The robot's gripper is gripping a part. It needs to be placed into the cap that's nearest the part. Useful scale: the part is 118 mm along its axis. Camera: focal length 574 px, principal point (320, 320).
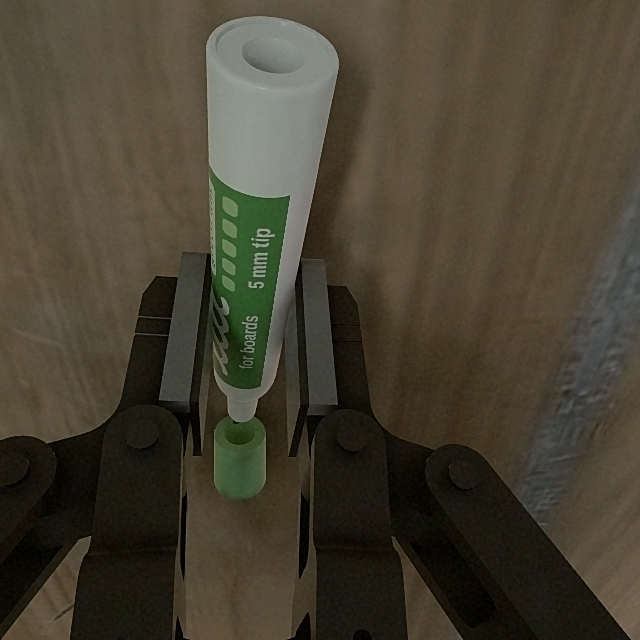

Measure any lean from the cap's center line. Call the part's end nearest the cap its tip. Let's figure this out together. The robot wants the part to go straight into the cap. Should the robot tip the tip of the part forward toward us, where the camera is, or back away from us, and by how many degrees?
Forward toward us, 16 degrees.
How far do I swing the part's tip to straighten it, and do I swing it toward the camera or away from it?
16°, toward the camera
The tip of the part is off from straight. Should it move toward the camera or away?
toward
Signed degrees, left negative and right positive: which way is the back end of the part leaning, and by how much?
+2°
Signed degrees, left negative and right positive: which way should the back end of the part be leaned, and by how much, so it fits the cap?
-2°
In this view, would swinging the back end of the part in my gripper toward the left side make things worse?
No
